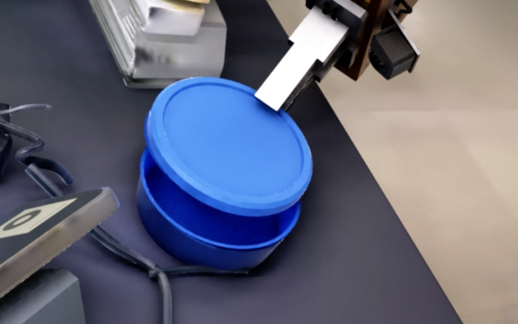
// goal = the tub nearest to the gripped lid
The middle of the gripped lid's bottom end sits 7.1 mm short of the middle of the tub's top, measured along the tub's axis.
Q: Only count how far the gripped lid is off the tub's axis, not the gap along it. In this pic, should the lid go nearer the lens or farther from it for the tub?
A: Nearer
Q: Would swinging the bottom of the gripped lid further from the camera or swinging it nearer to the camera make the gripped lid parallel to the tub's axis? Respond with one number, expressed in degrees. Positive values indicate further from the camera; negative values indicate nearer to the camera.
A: 0
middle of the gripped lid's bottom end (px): (230, 147)
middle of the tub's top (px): (223, 182)
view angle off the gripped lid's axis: 50°
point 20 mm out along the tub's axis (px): (235, 156)
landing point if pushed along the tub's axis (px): (226, 156)
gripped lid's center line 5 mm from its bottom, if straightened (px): (233, 140)
